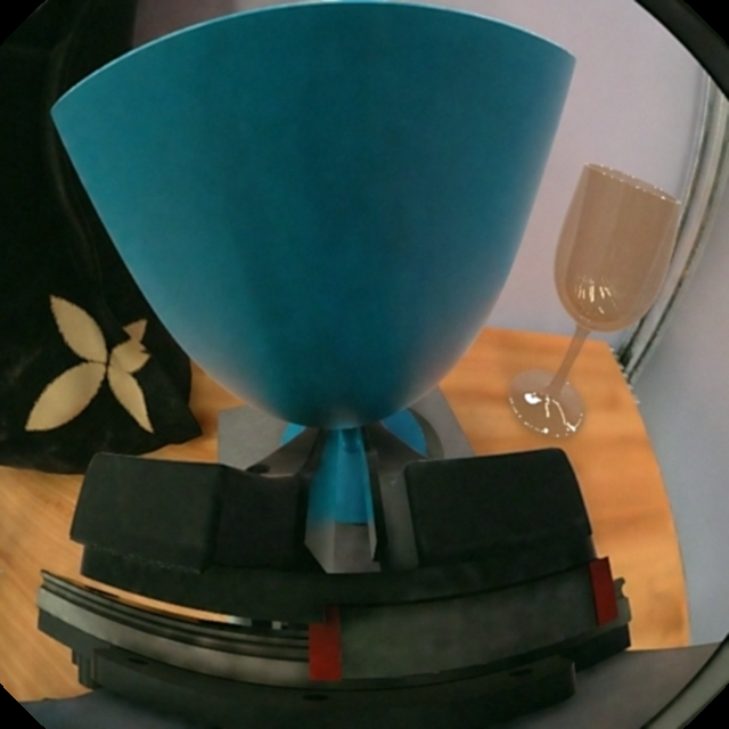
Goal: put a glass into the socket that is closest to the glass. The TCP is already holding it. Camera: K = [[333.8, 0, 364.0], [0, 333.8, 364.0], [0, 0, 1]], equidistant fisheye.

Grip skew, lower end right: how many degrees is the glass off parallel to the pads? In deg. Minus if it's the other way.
0
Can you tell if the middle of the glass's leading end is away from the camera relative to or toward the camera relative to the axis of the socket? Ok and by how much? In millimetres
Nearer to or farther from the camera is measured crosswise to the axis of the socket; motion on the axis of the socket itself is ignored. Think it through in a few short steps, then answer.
Lower end at (352, 451), socket at (370, 455)
Gap along the axis ≈ 7.2 mm
Pushed straight in, it lands at (353, 458)
Its miss has a component of 1.3 px toward the camera
Scale that way ≈ 1.6 px/mm
Offset = 1.3 / 1.6 = 0.8 mm
So: toward, 0.8 mm
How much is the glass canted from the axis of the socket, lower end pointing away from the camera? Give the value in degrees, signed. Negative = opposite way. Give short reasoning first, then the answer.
If it were straight, the glass would be seen about 31° from end-on
It's seen about 22° from end-on
Its top leans 31 - 22 = 9° toward the camera, so its lower end points away from the camera
So: 9
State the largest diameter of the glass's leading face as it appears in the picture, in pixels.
145 px
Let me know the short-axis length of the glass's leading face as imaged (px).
133 px
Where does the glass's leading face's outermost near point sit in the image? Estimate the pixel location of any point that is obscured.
(357, 523)
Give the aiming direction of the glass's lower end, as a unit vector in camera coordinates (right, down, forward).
[0.02, 0.60, 0.80]
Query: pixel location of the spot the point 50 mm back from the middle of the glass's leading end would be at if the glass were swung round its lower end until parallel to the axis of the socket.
(344, 388)
